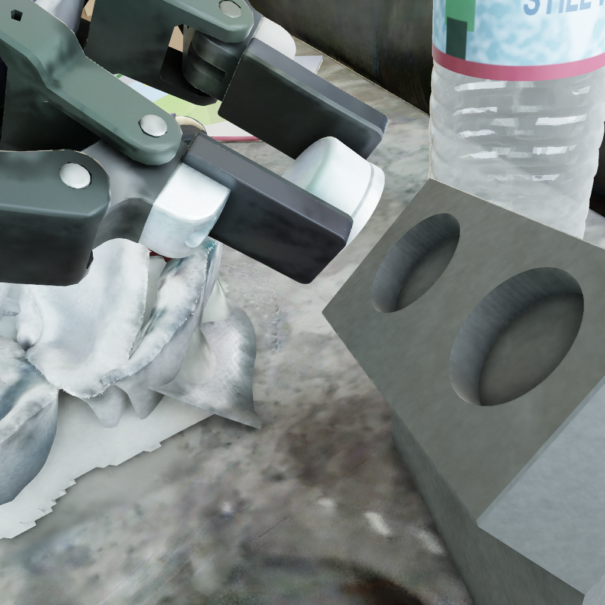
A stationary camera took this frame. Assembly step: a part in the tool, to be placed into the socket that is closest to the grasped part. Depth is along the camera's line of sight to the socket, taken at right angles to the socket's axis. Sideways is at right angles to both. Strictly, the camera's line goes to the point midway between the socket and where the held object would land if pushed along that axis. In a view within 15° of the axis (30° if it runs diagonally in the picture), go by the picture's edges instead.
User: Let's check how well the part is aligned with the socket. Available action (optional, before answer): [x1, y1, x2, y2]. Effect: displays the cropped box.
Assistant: [270, 150, 530, 410]
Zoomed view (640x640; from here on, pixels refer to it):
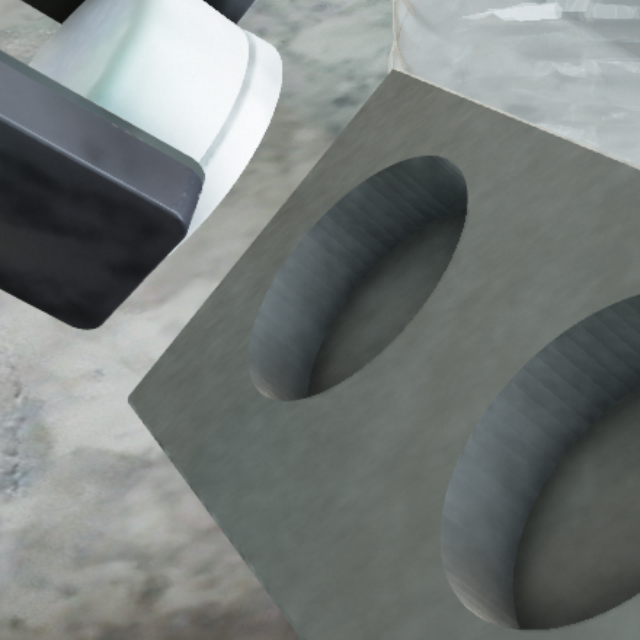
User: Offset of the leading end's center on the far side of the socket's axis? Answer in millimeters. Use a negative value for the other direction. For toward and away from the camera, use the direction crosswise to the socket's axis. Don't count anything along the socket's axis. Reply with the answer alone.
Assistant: 2.0
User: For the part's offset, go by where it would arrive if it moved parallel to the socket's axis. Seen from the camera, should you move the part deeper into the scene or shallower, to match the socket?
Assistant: Shallower
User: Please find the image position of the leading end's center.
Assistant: (177, 165)
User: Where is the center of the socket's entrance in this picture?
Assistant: (352, 276)
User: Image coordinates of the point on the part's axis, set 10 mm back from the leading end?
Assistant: (100, 104)
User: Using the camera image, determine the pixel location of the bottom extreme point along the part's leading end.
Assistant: (85, 282)
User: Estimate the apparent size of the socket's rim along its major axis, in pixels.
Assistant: 299 px
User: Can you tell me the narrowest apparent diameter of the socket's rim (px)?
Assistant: 136 px
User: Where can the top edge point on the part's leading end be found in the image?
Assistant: (272, 46)
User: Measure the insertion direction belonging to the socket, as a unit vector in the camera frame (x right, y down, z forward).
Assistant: [0.75, 0.54, 0.38]
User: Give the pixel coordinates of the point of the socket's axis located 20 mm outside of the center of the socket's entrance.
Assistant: (208, 159)
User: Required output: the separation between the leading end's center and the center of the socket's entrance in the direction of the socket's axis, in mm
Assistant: 21.3 mm
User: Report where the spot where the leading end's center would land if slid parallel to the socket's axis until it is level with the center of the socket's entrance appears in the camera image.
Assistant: (330, 288)
